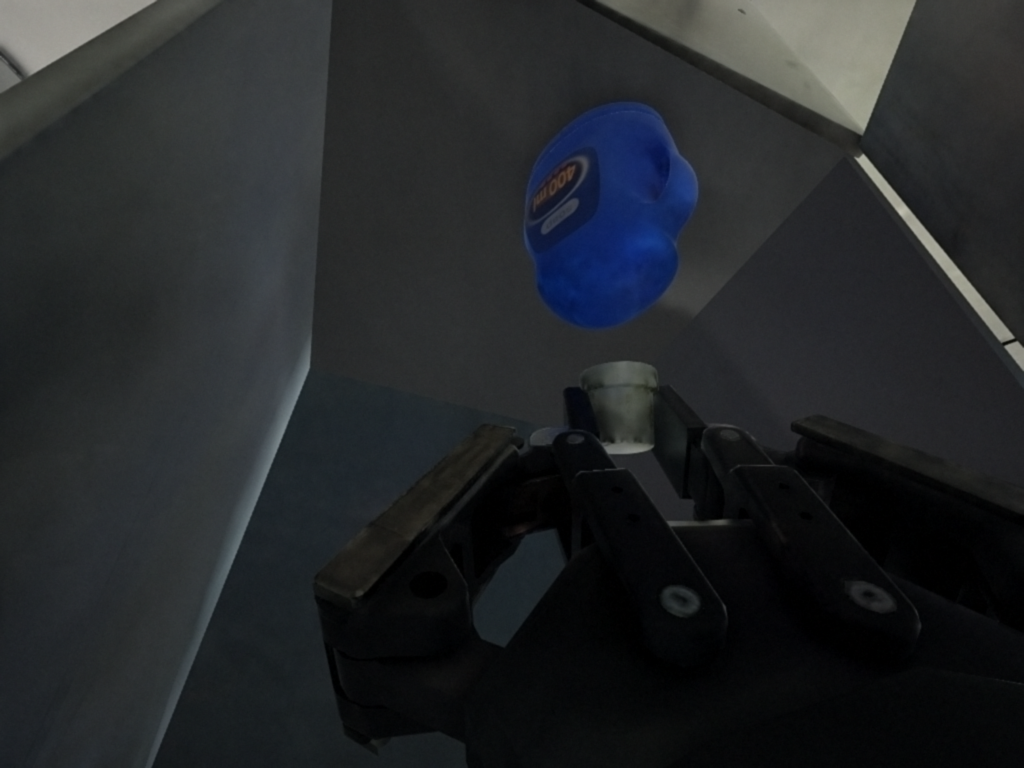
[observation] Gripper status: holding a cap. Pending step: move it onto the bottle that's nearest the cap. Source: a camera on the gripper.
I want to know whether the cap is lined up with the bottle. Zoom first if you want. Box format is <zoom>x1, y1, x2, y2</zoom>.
<zoom>460, 210, 740, 490</zoom>
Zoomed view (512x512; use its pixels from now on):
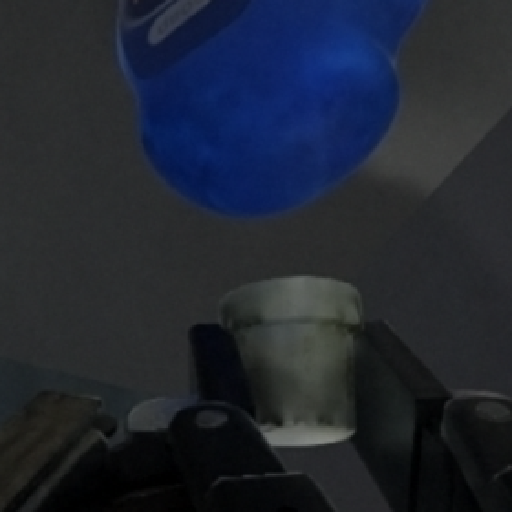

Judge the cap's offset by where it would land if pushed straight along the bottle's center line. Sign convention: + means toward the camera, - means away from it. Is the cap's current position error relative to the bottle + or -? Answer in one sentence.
The error is -.

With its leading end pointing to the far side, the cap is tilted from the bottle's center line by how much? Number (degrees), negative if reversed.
-19
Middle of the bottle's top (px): x=284, y=178
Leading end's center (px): x=287, y=301
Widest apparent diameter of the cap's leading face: 143 px
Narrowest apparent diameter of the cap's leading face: 47 px
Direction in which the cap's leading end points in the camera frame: [0.00, -0.94, 0.33]
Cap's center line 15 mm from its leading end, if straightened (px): x=296, y=369
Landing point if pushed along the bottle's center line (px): x=274, y=198
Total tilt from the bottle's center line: 19 degrees
